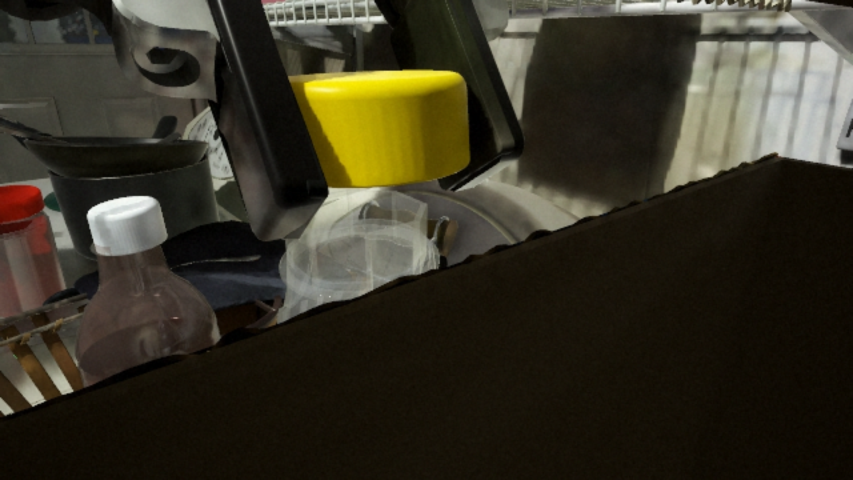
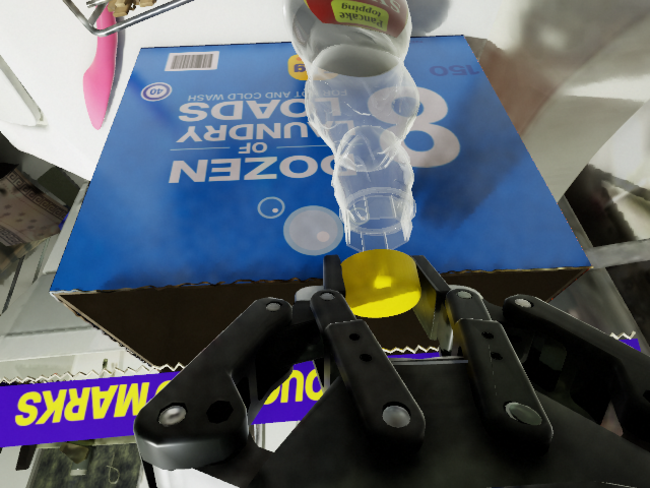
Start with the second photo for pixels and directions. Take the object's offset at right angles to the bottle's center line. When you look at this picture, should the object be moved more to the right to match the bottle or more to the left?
right
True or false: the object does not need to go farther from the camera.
True
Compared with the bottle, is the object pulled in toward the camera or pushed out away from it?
Pushed out
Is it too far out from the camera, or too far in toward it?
Too far out from the camera, 9.3 mm.
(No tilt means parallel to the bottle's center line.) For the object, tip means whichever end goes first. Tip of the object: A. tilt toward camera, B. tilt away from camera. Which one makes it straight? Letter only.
A
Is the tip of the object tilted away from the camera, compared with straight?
Yes
